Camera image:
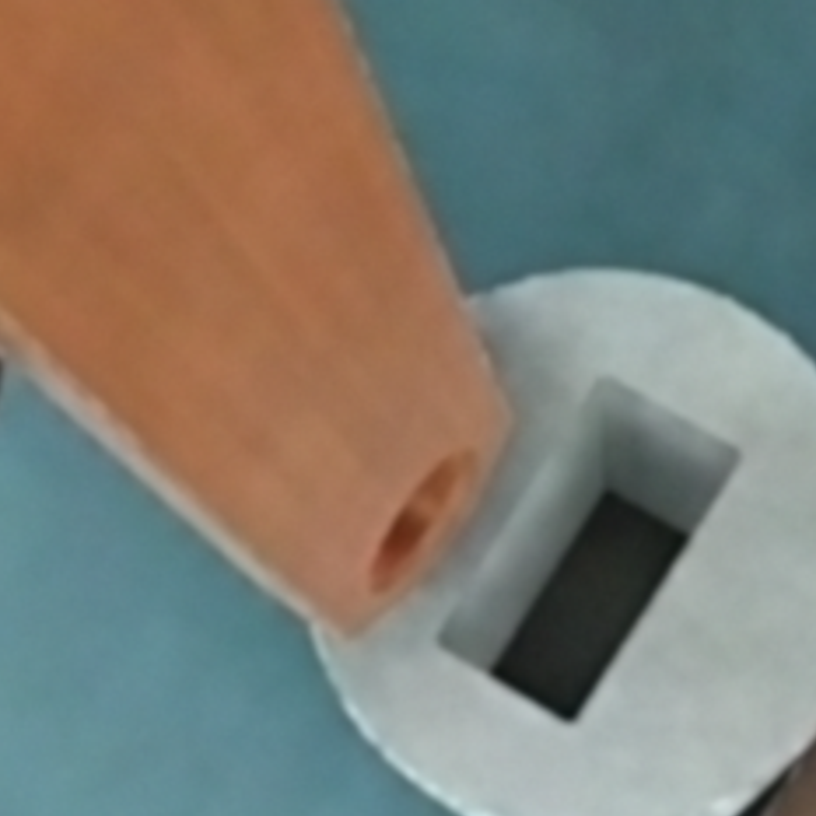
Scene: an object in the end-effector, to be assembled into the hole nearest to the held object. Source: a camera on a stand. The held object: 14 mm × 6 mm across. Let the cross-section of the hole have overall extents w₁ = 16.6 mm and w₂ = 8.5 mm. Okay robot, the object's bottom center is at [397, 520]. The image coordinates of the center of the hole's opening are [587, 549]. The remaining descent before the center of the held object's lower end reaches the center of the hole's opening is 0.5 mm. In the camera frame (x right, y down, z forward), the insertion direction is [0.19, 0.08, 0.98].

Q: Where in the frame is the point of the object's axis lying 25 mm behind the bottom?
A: [296, 377]
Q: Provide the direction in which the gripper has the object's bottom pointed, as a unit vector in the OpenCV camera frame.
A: [0.25, 0.13, 0.96]
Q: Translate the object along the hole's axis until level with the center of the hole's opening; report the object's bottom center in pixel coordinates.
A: [398, 521]
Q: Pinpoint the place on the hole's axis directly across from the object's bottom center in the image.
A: [587, 547]
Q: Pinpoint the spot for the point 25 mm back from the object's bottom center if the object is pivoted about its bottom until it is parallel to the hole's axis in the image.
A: [335, 406]
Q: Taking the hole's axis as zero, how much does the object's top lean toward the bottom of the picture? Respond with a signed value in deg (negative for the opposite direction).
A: -3.0
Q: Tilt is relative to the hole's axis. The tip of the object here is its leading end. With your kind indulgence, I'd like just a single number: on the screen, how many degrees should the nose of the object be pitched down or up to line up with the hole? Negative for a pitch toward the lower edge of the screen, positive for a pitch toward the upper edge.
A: +3.0°
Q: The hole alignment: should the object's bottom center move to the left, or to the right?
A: Right
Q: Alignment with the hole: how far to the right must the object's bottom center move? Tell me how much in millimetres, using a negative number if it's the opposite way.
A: 10
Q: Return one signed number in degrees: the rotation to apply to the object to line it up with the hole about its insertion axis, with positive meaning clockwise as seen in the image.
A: -4.2
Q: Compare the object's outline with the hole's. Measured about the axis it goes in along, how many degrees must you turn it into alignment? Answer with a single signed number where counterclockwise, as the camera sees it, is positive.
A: +4.2 degrees
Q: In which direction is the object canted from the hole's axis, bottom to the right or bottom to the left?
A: Right
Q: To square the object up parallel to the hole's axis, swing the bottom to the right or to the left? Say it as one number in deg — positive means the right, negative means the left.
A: -3.7
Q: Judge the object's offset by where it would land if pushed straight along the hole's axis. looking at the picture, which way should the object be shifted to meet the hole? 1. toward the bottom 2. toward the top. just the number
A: 1
